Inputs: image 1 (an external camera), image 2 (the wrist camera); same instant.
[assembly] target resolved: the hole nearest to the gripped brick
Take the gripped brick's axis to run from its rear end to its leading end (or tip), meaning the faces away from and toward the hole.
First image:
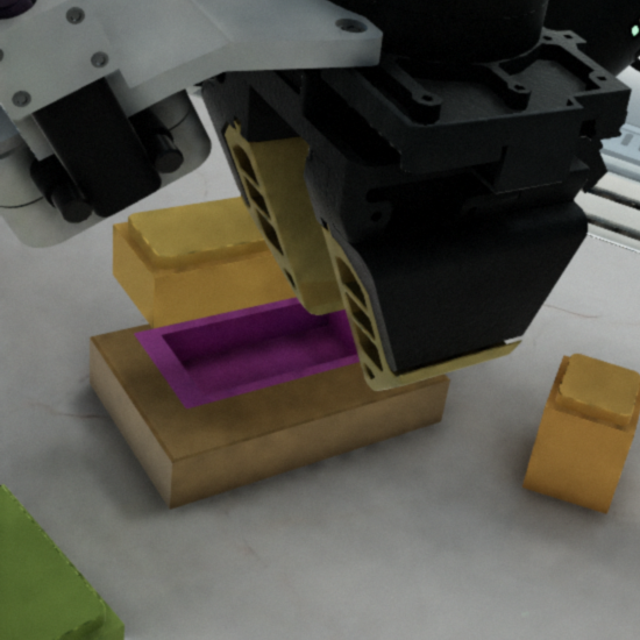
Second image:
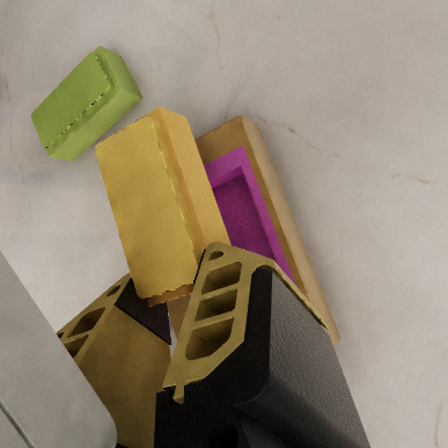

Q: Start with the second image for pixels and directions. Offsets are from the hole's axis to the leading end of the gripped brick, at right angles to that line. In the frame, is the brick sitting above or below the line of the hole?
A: Above

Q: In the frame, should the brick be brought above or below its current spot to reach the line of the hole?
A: Below

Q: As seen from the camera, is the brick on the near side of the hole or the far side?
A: far

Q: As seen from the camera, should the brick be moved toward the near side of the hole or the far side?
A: near
